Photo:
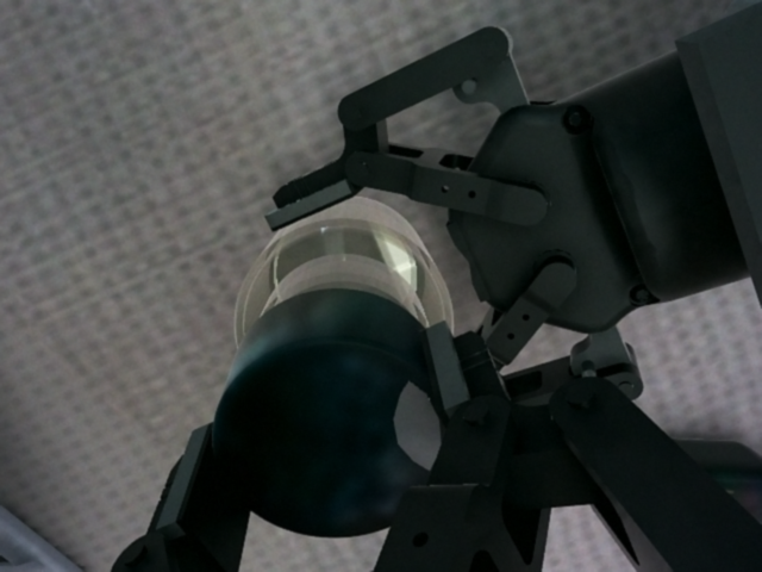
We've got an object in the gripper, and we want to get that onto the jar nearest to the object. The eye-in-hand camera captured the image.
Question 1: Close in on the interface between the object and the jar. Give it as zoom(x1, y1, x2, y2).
zoom(150, 180, 520, 550)
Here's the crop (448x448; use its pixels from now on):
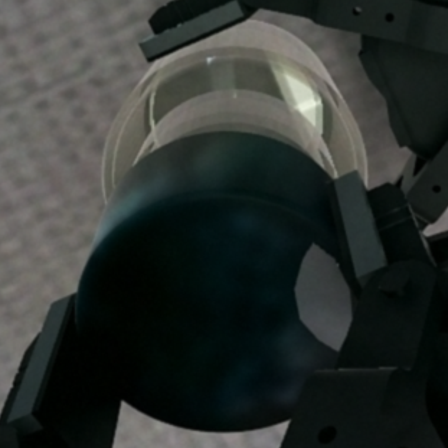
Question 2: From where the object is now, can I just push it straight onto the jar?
No. Swing the object's rear end 9 degrees to the near side, pivoting on its leading end. Shift the object 0.8 mm right and 3.4 mm to the near side. Then push it straight on.
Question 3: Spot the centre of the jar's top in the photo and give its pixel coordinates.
[233, 223]
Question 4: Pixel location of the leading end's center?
[227, 246]
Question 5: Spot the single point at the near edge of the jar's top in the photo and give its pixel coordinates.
[240, 111]
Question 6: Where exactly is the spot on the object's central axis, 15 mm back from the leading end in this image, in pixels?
[226, 284]
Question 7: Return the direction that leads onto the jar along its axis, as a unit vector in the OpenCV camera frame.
[-0.04, -0.25, 0.97]
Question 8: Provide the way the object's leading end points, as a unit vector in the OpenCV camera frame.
[-0.04, -0.40, 0.92]
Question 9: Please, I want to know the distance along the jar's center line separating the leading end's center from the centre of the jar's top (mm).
6.0
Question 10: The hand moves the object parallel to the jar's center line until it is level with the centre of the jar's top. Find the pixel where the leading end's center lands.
[228, 236]
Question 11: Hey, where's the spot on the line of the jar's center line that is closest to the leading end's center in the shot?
[232, 233]
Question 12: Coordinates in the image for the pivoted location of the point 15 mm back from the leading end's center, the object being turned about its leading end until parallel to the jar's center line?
[226, 275]
